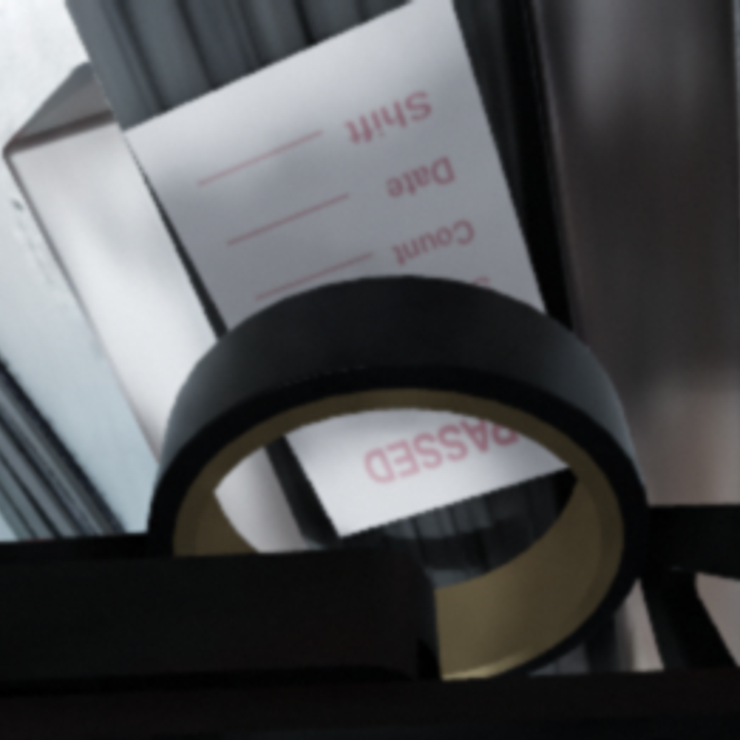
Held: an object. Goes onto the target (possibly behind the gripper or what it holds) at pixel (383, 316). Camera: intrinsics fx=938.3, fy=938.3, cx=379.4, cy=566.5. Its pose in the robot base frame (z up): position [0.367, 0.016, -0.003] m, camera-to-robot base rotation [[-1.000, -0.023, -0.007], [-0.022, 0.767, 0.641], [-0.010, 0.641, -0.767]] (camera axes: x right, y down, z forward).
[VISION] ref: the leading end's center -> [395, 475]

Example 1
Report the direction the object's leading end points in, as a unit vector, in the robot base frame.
[0.03, -0.15, -0.99]

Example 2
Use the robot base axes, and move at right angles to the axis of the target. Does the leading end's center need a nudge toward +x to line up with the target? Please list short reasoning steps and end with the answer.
Move to the right ≈ -2.4 mm, along [-1.00, -0.02, 0.00]
Move away from the viewer ≈ -22.9 mm, along [-0.02, 1.00, 0.00]
x: -2.4 × -1.0 + -22.9 × -0.02 = 2.9 mm
Final answer: Yes

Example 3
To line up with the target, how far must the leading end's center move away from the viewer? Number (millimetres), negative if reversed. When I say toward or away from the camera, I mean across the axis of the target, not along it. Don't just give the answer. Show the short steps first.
Leading end at [395, 475], target at [383, 316]
Gap along the axis ≈ 18.1 mm
Pushed straight on, it lands at [394, 424]
Its miss has a component of 107.5 px away from the viewer
Scale that way ≈ 4.69 px/mm
Offset = 107.5 / 4.69 = 22.9 mm
Final answer: -22.9

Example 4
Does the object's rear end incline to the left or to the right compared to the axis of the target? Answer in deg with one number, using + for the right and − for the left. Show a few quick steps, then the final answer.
Leading end at [395, 475]
10 mm back along its center line: [396, 514]
If it were straight, that would be at [395, 508]
The difference has a component of 1.3 px to the right
At about 5.64 px/mm, that's 1.3 / 5.64 = 0.2 mm
Its rear end leans asin(0.2 / 10) = 1° that way, so its leading end points to the left
Final answer: 1

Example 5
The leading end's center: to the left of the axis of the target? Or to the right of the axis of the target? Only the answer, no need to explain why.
Right

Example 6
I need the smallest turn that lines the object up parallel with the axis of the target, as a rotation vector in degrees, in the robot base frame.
[9, 2, 0]

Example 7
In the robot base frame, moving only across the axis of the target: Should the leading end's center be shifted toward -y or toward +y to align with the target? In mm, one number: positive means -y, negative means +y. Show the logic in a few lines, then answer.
Move to the right ≈ -2.4 mm, along [-1.00, -0.02, 0.00]
Move away from the viewer ≈ -22.9 mm, along [-0.02, 1.00, 0.00]
y: -2.4 × -0.02 + -22.9 × 1.0 = -22.9 mm
Final answer: 22.9

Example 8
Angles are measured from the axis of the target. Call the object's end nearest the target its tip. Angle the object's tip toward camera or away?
away

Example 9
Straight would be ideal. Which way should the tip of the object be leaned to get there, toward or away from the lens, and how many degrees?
Away from the lens, 9°

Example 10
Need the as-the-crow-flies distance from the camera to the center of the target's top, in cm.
17.9 cm

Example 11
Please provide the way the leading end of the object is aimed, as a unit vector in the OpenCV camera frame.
[-0.01, -0.75, 0.66]

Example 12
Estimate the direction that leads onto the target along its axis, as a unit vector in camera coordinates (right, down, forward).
[0.01, -0.64, 0.77]

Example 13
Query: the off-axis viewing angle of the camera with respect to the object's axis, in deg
43°

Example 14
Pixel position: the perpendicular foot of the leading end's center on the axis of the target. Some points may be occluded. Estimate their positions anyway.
[382, 363]
